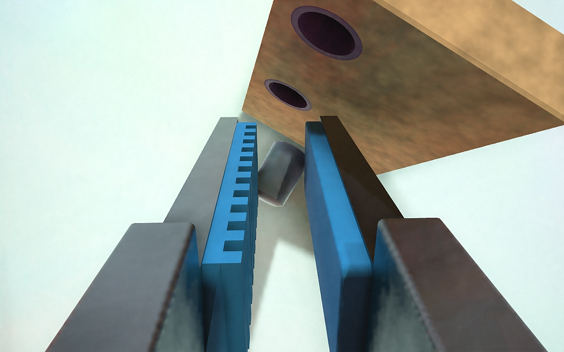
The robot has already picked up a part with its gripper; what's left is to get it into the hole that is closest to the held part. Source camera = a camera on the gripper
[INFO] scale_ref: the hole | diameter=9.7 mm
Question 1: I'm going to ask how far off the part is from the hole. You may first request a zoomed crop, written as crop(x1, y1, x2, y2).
crop(230, 70, 400, 240)
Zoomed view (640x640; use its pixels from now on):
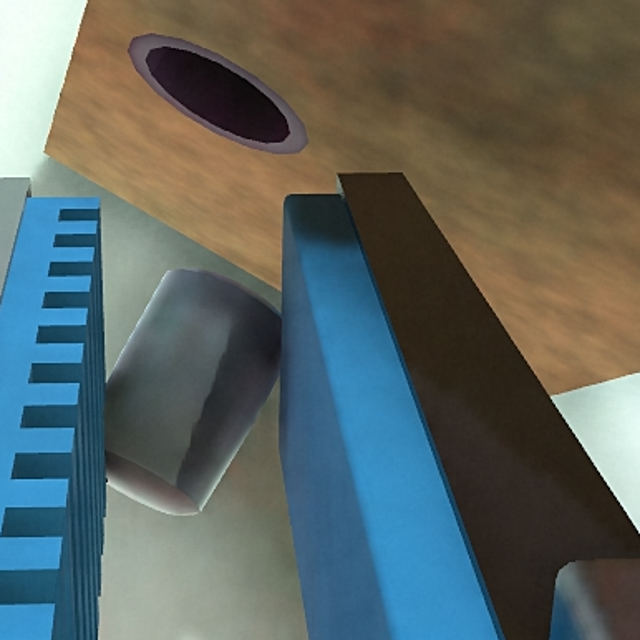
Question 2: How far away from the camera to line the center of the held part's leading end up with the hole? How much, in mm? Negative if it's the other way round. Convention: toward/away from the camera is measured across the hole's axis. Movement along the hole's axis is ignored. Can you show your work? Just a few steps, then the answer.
Leading end at [234, 301], hole at [217, 96]
Gap along the axis ≈ 11.2 mm
Pushed straight in, it lands at [323, 138]
Its miss has a component of 16.2 px closer to the camera
Scale that way ≈ 5.91 px/mm
Offset = 16.2 / 5.91 = 2.7 mm
Final answer: 2.7
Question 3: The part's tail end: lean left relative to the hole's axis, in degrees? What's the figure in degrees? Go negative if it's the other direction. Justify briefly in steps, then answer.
Leading end at [234, 301]
10 mm back along its center line: [152, 451]
If it were straight, that would be at [150, 452]
The difference has a component of 1.0 px right
At about 17.83 px/mm, that's 1.0 / 17.83 = 0.1 mm
Its tail end leans asin(0.1 / 10) = 1° that way, so its leading end points left
Final answer: -1
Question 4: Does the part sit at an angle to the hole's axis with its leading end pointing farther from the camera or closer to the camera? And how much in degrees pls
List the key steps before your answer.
If it were straight, the part would be seen about 76° from end-on
It's seen about 72° from end-on
Its tail end leans 76 - 72 = 4° closer to the camera, so its leading end points farther from the camera
Final answer: 4° farther
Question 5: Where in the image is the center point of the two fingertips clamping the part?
[185, 325]
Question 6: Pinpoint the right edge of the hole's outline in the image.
[289, 137]
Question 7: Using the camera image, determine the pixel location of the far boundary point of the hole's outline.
[206, 121]
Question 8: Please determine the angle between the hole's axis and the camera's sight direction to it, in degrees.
70
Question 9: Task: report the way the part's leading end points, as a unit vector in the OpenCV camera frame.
[0.46, -0.85, 0.24]
